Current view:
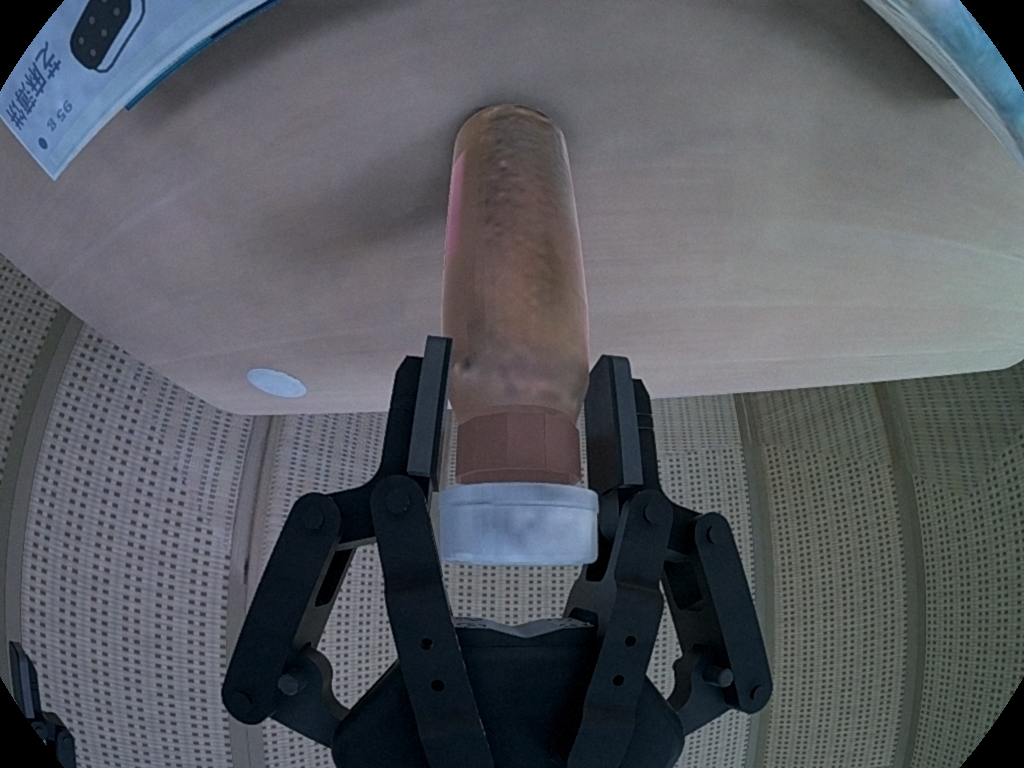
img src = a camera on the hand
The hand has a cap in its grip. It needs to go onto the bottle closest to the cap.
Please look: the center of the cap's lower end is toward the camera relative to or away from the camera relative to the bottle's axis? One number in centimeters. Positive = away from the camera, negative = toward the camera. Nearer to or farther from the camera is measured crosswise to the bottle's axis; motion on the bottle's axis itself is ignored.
-0.57
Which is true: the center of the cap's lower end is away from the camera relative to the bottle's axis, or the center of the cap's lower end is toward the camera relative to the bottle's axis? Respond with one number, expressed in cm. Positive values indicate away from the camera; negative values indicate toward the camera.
-0.57
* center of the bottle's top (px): (517, 482)
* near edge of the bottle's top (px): (517, 468)
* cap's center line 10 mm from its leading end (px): (517, 536)
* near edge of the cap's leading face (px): (518, 482)
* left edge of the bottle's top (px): (454, 481)
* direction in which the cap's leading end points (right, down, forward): [0.01, -0.90, 0.43]
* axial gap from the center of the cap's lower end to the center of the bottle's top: 0.52 cm
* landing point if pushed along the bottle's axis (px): (518, 478)
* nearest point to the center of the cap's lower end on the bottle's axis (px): (517, 501)
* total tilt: 0.4 degrees
